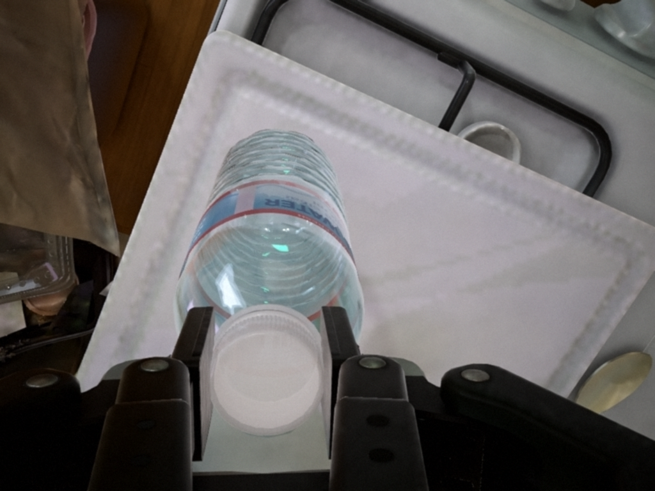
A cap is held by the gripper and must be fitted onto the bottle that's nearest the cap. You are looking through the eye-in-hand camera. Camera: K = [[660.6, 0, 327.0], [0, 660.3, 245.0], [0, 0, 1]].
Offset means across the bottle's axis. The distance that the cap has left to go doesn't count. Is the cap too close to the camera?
Yes.

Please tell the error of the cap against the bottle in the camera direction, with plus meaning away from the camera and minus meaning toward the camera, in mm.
-16.1 mm

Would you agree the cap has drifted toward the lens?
Yes

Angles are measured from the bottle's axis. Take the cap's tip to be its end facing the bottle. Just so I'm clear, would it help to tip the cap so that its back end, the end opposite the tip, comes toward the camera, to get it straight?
No

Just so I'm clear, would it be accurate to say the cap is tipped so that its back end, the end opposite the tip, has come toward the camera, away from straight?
Yes

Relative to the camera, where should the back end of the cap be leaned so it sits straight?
Away from the camera
